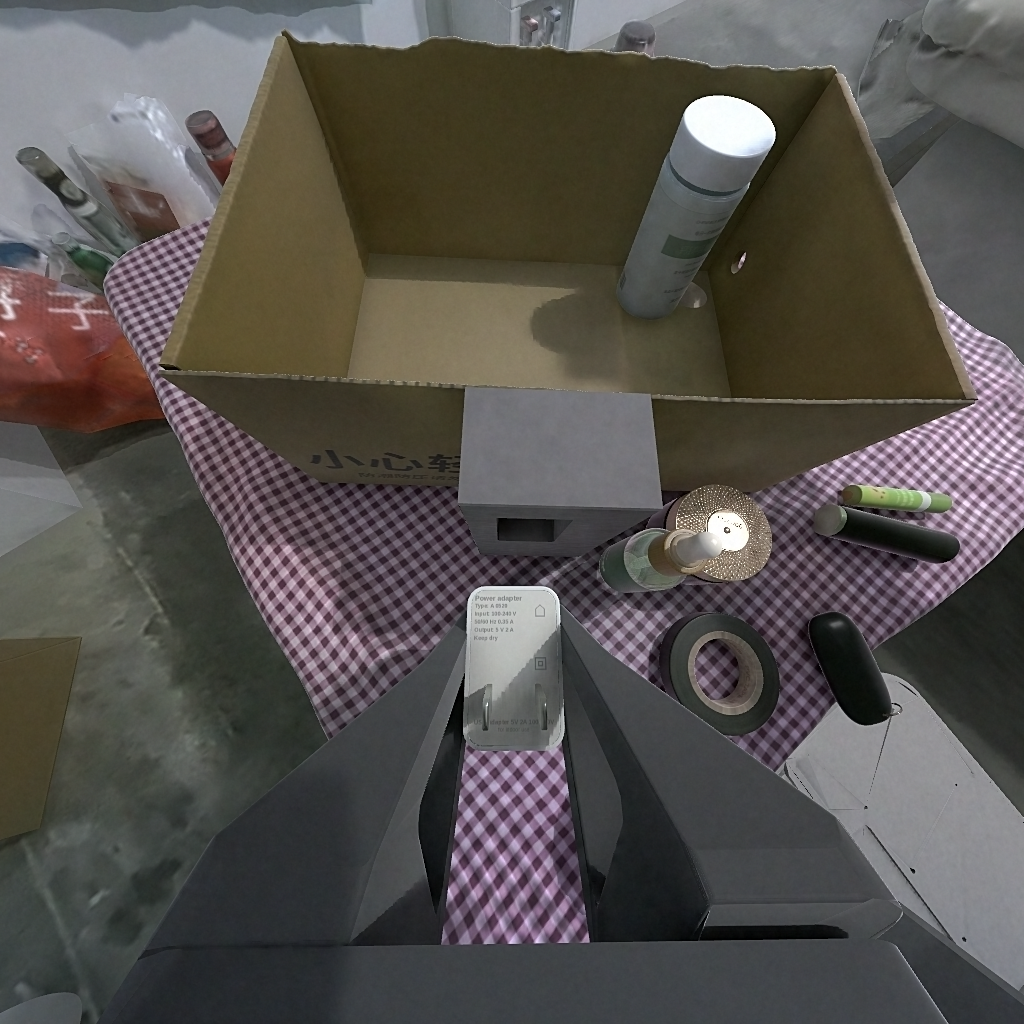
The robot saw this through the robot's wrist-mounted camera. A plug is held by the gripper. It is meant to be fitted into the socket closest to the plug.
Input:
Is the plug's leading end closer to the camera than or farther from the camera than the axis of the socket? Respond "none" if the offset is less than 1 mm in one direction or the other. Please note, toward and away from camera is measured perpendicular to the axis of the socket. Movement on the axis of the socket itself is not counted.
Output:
closer
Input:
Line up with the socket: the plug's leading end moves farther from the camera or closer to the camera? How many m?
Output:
farther, 0.0177 m
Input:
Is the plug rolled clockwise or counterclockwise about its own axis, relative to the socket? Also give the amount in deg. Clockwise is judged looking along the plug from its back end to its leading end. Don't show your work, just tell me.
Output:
counterclockwise, 1 degree
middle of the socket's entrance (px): (529, 531)
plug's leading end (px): (512, 589)
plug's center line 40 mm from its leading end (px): (512, 720)
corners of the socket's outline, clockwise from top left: (496, 517), (573, 519), (553, 542), (497, 540)
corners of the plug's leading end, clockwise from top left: (473, 586), (554, 586), (539, 592), (483, 592)
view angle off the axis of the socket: 78 degrees
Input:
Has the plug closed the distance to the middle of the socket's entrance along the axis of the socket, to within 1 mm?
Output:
no
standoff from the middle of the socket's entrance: 0.0243 m
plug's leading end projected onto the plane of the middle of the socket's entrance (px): (513, 521)
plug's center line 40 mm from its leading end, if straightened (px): (510, 719)
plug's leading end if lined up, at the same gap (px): (529, 591)
